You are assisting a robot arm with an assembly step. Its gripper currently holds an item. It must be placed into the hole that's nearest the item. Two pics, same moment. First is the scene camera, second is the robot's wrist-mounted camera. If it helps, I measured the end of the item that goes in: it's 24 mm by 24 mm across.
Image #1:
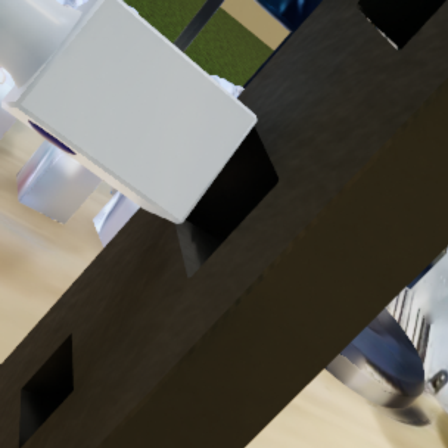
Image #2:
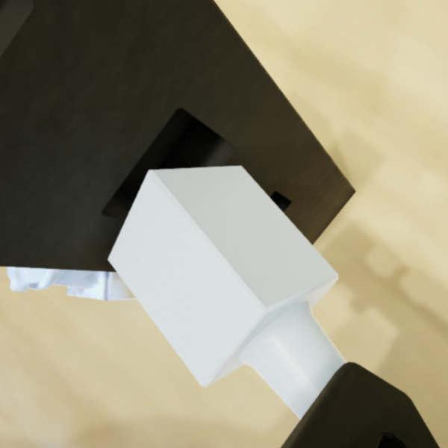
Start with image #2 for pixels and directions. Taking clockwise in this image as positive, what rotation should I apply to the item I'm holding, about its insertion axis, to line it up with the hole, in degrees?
+24°
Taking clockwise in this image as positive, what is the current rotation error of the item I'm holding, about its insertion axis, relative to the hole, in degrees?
-24°
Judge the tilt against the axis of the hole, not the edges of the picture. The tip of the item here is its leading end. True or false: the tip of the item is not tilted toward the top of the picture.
False
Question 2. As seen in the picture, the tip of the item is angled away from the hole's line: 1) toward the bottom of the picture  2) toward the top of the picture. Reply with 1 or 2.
2
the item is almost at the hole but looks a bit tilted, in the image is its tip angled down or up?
its tip is angled up.
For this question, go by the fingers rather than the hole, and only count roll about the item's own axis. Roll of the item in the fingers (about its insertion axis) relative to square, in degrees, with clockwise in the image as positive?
-5°
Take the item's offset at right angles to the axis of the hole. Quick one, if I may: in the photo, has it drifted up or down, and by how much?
Down, 5 mm
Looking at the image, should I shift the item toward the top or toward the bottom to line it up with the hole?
Shift it toward the top of the image.
